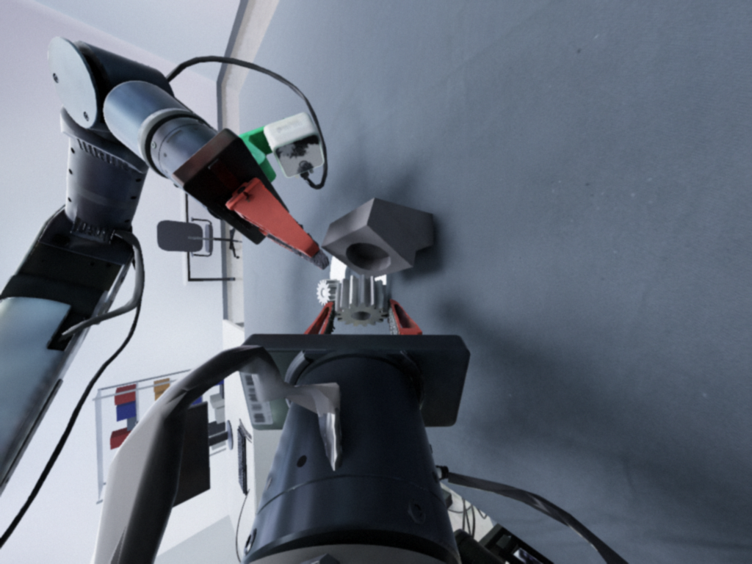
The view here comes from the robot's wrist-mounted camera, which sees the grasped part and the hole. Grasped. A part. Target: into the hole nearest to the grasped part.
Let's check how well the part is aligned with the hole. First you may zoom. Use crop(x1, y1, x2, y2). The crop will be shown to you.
crop(290, 180, 450, 340)
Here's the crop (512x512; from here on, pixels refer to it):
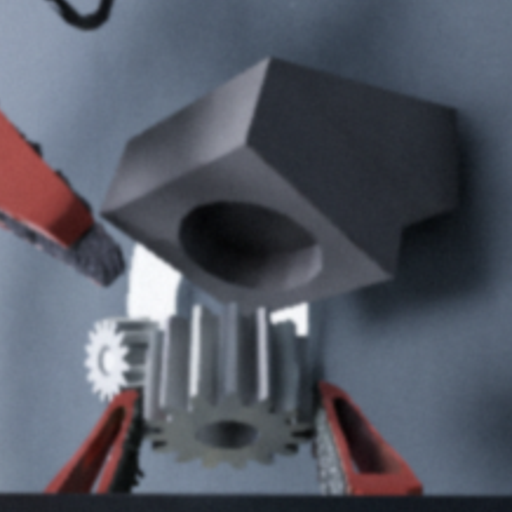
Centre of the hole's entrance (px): [249, 249]
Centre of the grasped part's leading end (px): [228, 348]
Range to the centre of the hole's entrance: 23.6 cm
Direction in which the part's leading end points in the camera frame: [-0.02, -0.83, 0.55]
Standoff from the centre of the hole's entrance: 41 mm
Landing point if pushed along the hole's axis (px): [261, 224]
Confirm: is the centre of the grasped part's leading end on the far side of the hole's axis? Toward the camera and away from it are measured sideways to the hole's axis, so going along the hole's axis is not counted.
No
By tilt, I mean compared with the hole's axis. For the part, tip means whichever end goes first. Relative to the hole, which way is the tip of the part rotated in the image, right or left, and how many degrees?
Left, 12 degrees
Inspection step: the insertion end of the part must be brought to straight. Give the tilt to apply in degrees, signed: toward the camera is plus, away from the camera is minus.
6°
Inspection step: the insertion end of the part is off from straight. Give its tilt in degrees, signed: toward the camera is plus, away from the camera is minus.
-6°
